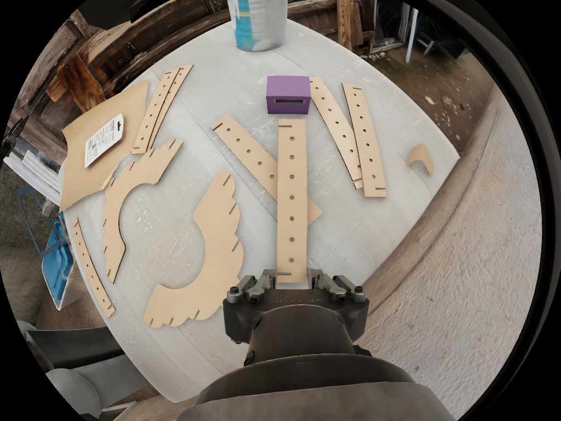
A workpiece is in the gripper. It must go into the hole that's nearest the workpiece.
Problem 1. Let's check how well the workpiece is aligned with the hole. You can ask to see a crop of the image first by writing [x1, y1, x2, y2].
[210, 50, 370, 210]
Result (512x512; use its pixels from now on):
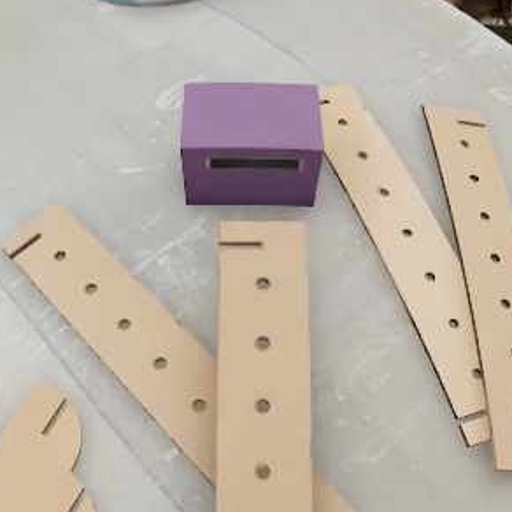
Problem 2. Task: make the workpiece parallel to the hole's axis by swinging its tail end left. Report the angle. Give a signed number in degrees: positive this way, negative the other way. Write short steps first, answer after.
Leading end at [262, 223]
50 mm back along its center line: [263, 341]
If it were straight, that would be at [264, 334]
The difference has a component of 0.7 px left
At about 2.74 px/mm, that's 0.7 / 2.74 = 0.3 mm
Its tail end leans asin(0.3 / 50) = 0° that way
Answer: 0
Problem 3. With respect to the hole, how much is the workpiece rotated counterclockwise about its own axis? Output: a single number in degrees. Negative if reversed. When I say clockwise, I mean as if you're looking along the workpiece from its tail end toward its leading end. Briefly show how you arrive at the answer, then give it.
Across its leading end, its midline runs from [218, 223] to [305, 223]
Matched to the hole, that would run from [218, 222] to [305, 224]
So it's rolled about 1° counterclockwise
Answer: 1
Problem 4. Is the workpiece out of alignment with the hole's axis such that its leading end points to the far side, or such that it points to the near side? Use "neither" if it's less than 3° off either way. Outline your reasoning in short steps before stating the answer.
Leading end at [262, 223]
50 mm back along its center line: [263, 341]
If it were straight, that would be at [264, 334]
The difference has a component of 7.4 px to the far side
At about 1.16 px/mm, that's 7.4 / 1.16 = 6.4 mm
Its tail end leans asin(6.4 / 50) = 7° that way, so its leading end points to the near side
Answer: near side
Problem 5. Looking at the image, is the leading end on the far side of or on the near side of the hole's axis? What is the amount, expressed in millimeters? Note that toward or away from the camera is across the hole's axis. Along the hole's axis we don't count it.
near side, 0.4 mm
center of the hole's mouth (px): [254, 163]
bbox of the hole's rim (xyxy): [209, 158, 300, 169]
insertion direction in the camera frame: [0.01, -0.99, 0.17]
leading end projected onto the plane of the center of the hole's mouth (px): [260, 163]
